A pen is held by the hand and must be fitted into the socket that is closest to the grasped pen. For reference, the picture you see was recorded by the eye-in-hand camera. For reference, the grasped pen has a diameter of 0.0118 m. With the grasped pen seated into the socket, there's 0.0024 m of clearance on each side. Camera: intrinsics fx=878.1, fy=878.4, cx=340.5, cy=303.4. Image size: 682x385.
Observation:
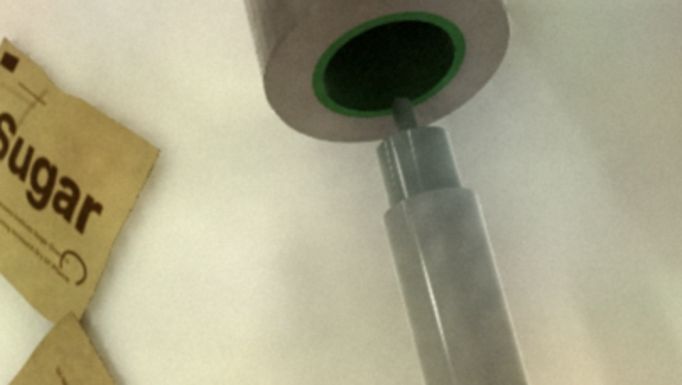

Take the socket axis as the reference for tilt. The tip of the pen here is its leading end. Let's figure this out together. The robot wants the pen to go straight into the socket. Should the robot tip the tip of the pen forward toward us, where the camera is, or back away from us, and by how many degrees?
Back away from us, 6 degrees.
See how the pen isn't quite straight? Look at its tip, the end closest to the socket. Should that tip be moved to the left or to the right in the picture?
Left
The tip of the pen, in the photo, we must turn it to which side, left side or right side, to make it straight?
left
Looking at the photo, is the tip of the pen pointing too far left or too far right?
It's pointing too far right.
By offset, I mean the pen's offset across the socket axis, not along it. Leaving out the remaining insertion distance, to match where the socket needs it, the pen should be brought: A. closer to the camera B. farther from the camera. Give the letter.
A
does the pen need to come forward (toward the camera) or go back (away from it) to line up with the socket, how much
forward, 3.6 mm
